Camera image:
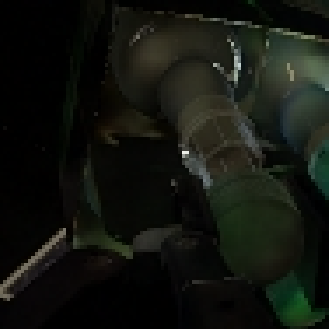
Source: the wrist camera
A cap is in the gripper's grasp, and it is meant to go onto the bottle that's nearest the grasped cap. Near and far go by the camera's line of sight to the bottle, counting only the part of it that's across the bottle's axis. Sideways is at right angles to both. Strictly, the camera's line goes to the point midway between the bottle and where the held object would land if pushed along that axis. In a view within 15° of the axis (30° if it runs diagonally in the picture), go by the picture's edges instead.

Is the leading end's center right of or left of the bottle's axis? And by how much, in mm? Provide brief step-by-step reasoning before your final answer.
Leading end at [243, 211], bottle at [231, 168]
Gap along the axis ≈ 17.8 mm
Pushed straight on, it lands at [225, 171]
Its miss has a component of 7.2 px left
Scale that way ≈ 3.43 px/mm
Offset = 7.2 / 3.43 = 2.1 mm
So: 2.1 mm left
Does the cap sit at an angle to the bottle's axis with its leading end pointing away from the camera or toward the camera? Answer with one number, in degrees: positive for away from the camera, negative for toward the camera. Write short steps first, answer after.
Leading end at [243, 211]
20 mm back along its center line: [258, 246]
If it were straight, that would be at [268, 262]
The difference has a component of 16.0 px toward the camera
At about 2.64 px/mm, that's 16.0 / 2.64 = 6.1 mm
Its back end leans asin(6.1 / 20) = 18° that way, so its leading end points away from the camera
So: 18
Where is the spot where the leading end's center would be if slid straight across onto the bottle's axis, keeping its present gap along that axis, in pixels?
[250, 207]
